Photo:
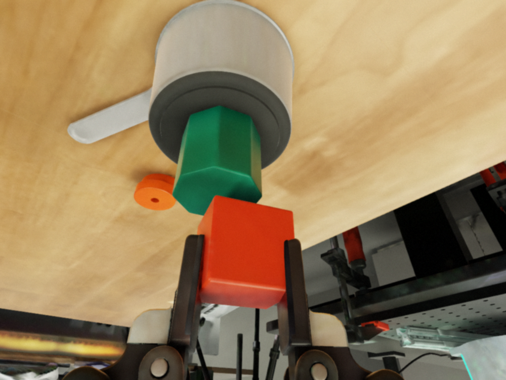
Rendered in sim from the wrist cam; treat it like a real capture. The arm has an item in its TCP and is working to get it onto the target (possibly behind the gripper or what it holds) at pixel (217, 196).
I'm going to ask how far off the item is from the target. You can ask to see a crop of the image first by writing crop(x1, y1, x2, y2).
crop(140, 110, 360, 330)
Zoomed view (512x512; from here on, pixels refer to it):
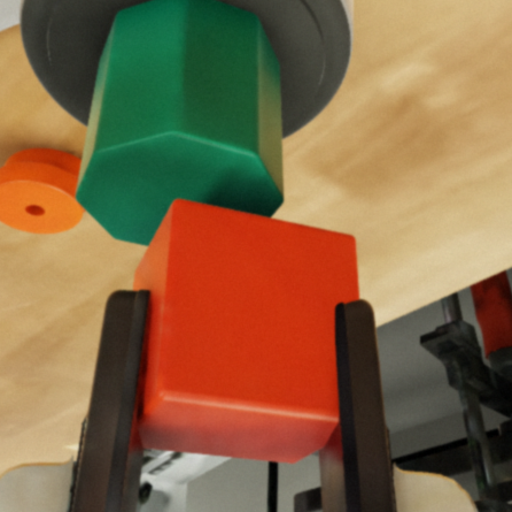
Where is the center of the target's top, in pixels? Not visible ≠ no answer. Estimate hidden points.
(180, 201)
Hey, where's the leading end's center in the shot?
(241, 251)
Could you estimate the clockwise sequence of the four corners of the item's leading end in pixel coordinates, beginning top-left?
(174, 193), (359, 232), (293, 297), (134, 269)
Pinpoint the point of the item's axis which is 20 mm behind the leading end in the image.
(238, 357)
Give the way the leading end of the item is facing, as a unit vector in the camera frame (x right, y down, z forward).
[0.01, -0.83, 0.56]
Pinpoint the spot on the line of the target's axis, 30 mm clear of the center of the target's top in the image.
(169, 350)
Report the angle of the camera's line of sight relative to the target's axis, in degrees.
55
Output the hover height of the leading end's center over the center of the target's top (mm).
11
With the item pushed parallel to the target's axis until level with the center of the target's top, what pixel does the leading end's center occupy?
(241, 203)
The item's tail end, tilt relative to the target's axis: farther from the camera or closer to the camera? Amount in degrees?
2° farther
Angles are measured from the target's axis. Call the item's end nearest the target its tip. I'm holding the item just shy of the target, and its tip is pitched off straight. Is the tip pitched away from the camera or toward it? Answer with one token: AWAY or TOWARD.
TOWARD
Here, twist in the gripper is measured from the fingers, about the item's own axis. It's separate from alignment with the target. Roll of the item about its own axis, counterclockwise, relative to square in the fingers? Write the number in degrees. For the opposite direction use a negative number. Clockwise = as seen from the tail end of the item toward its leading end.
-17
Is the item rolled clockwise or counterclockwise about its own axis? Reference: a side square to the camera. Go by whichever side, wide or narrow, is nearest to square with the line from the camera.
Clockwise
